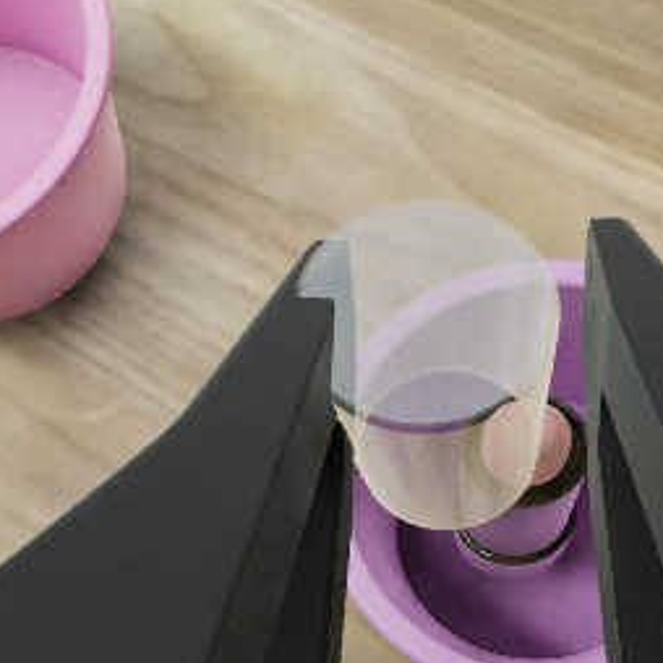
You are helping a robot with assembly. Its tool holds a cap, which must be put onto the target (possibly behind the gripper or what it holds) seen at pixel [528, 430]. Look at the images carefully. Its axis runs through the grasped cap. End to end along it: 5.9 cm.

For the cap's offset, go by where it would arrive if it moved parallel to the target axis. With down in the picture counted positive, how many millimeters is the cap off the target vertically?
3 mm

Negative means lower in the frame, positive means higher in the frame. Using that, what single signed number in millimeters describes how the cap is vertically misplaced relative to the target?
-3 mm

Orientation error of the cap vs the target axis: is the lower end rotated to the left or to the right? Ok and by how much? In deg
Right, 1°

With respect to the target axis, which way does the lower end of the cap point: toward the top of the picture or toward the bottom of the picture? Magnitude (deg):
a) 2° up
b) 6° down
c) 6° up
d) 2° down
a

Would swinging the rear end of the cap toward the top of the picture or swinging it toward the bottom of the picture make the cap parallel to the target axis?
Up
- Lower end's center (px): (448, 449)
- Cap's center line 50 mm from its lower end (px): (438, 338)
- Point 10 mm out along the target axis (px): (533, 409)
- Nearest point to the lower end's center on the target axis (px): (528, 427)
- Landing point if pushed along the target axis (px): (448, 451)
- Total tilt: 2°
